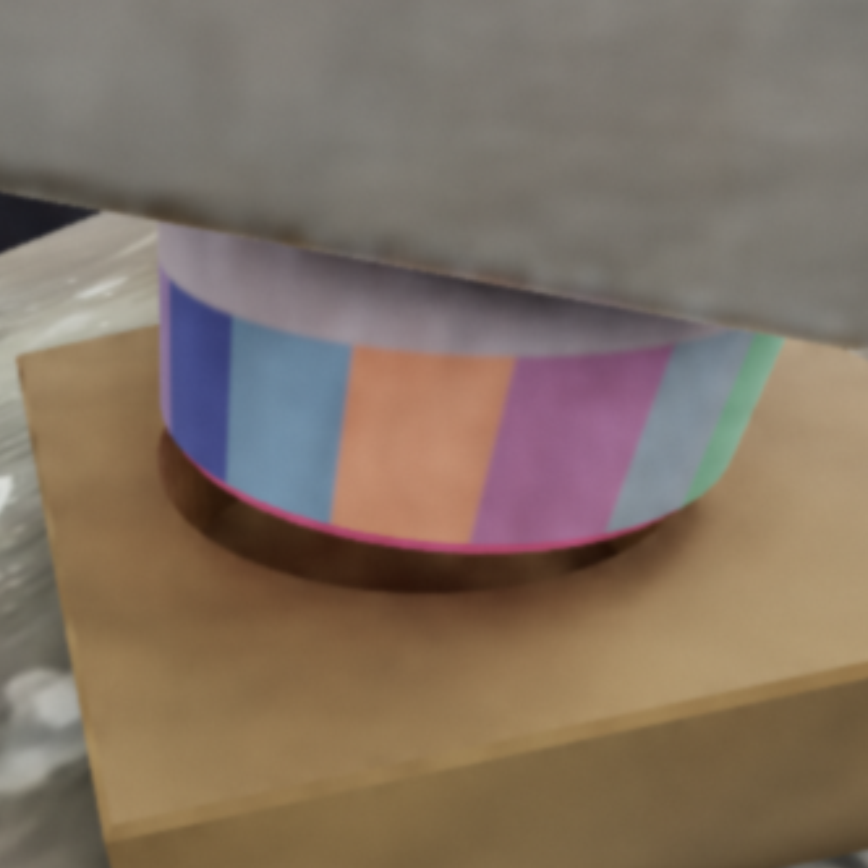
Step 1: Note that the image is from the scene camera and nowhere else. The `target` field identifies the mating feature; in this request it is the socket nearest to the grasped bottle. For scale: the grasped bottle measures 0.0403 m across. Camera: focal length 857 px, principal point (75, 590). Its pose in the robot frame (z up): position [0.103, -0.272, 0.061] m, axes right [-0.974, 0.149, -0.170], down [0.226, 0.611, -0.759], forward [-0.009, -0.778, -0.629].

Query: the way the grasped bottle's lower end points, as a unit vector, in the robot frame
[0.10, 0.01, -1.00]

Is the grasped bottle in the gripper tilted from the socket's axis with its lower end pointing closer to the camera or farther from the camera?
closer

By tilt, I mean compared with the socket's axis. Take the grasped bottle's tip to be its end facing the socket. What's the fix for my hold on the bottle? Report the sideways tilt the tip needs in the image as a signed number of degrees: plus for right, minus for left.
5°

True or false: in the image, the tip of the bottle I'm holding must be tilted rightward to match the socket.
True

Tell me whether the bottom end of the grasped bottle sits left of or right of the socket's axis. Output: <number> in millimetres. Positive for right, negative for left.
+1.2

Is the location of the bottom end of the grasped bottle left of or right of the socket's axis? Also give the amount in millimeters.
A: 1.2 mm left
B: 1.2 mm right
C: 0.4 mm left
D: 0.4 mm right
B

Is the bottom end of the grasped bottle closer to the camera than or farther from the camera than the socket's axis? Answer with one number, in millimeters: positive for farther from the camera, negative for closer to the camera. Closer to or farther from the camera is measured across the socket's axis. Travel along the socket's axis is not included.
-3.9

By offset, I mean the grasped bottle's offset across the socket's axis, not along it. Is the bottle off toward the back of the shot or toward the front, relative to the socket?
Toward the front

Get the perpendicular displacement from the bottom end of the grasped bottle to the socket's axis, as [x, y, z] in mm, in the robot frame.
[-0.8, -4.0, 0.0]

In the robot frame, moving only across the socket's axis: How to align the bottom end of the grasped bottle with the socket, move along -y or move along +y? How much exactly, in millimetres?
-y, 4.0 mm

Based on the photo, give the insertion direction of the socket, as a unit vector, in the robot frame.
[0.00, 0.00, -1.00]
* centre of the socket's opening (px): (401, 433)
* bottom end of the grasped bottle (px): (418, 416)
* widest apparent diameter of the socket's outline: 537 px
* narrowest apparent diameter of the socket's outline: 266 px
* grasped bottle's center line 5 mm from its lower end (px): (429, 356)
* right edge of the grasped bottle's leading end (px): (708, 439)
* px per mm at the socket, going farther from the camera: 6.1
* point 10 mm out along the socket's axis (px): (410, 321)
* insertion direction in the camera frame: [0.17, 0.76, 0.63]
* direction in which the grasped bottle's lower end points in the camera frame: [0.08, 0.78, 0.62]
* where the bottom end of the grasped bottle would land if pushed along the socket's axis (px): (414, 458)
